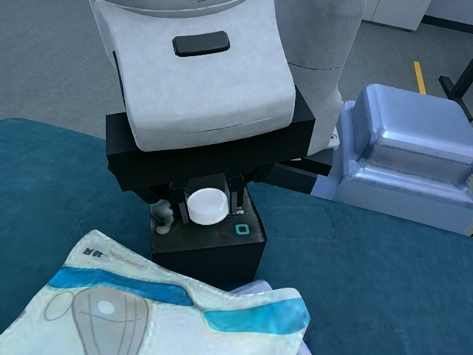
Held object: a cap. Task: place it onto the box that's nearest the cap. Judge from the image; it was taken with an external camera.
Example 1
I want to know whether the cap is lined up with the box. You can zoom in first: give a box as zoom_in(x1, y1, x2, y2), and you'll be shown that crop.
zoom_in(80, 90, 340, 350)
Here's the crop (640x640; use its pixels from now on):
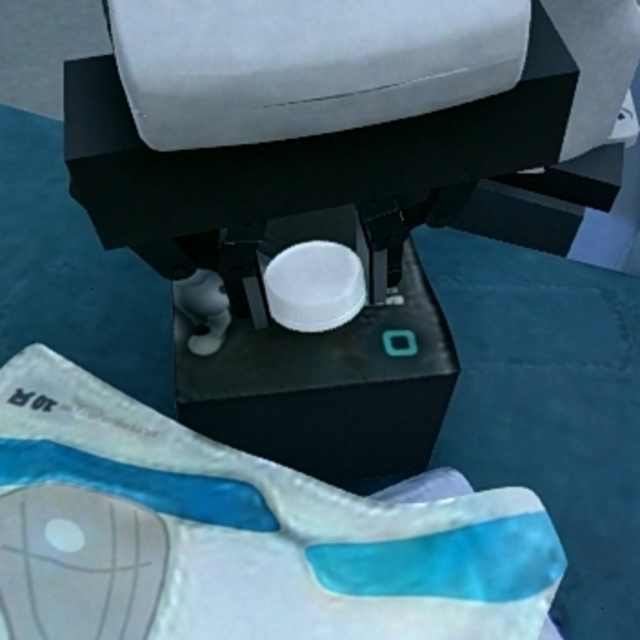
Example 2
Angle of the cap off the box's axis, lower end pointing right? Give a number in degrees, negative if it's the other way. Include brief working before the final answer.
Lower end at (316, 295)
10 mm back along its center line: (313, 276)
If it were straight, that would be at (318, 279)
The difference has a component of 5.3 px left
At about 2.6 px/mm, that's 5.3 / 2.6 = 2.0 mm
Its top leans asin(2.0 / 10) = 12° that way, so its lower end points right
So: 12
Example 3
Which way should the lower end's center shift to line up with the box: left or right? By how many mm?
left, 4.3 mm
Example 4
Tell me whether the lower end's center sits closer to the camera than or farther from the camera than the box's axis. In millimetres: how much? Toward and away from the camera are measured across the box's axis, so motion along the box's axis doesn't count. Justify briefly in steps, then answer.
Lower end at (316, 295), box at (307, 284)
Gap along the axis ≈ 10.0 mm
Pushed straight on, it lands at (314, 311)
Its miss has a component of 26.1 px closer to the camera
Scale that way ≈ 1.92 px/mm
Offset = 26.1 / 1.92 = 13.6 mm
So: closer, 13.6 mm
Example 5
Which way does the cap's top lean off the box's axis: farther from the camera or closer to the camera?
farther
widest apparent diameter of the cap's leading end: 100 px
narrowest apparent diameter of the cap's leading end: 67 px
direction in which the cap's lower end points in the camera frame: [0.06, 0.79, 0.61]
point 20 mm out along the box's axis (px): (310, 252)
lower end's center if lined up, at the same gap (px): (309, 268)
